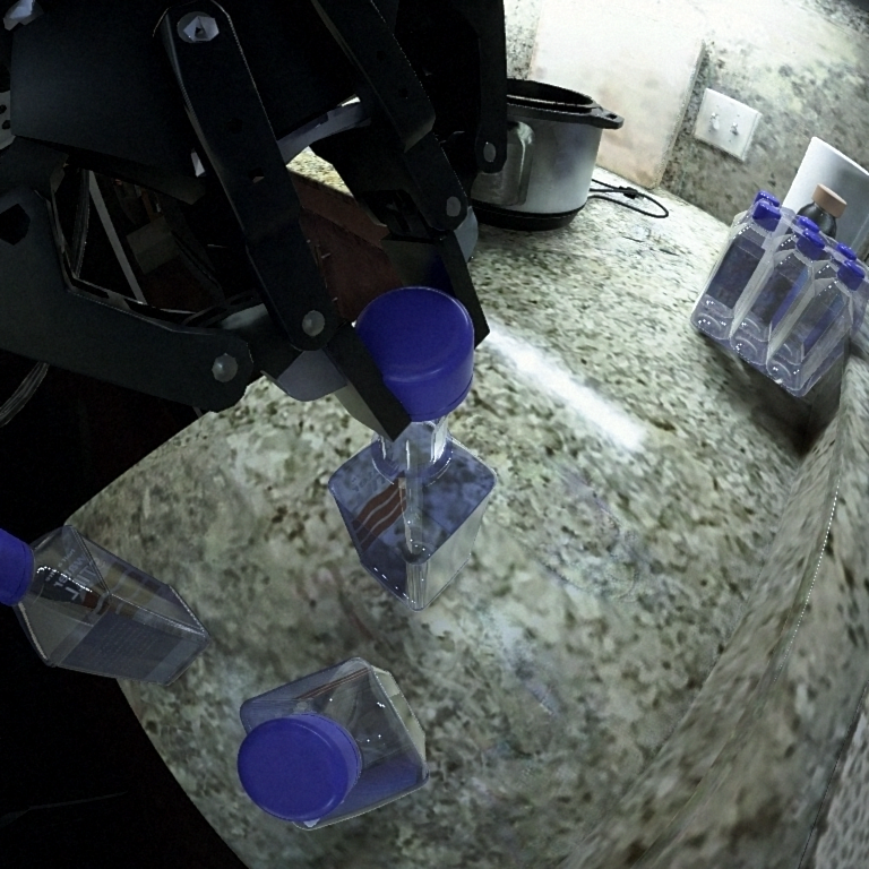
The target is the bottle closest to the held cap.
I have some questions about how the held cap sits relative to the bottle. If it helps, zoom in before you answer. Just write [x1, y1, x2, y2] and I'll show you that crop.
[290, 270, 600, 580]
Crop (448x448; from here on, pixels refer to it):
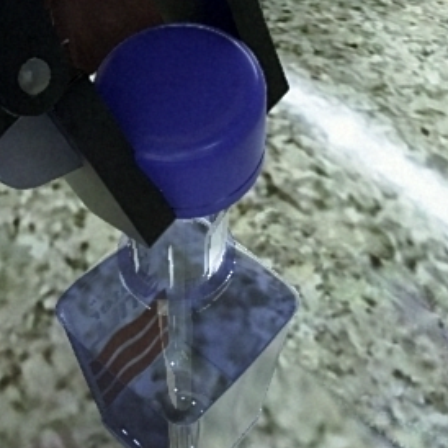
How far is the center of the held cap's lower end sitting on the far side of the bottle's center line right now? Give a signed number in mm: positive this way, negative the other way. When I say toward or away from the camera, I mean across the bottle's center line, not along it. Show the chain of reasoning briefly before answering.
Leading end at (187, 147), bottle at (175, 202)
Gap along the axis ≈ 26.0 mm
Pushed straight on, it lands at (186, 221)
Its miss has a component of 19.3 px nearer to the camera
Scale that way ≈ 3.41 px/mm
Offset = 19.3 / 3.41 = 5.7 mm
Final answer: -5.7
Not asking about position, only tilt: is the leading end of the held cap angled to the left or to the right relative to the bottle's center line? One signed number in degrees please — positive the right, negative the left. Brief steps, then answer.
Leading end at (187, 147)
20 mm back along its center line: (176, 89)
If it were straight, that would be at (187, 72)
The difference has a component of 11.0 px to the left
At about 5.72 px/mm, that's 11.0 / 5.72 = 1.9 mm
Its top leans asin(1.9 / 20) = 5° that way, so its leading end points to the right
Final answer: 5
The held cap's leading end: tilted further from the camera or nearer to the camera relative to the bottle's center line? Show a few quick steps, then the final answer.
Leading end at (187, 147)
20 mm back along its center line: (176, 89)
If it were straight, that would be at (187, 72)
The difference has a component of 14.8 px nearer to the camera
At about 3.77 px/mm, that's 14.8 / 3.77 = 3.9 mm
Its top leans asin(3.9 / 20) = 11° that way, so its leading end points further from the camera
Final answer: Further
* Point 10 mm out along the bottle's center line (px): (175, 176)
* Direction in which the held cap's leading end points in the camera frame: [0.06, 0.38, 0.92]
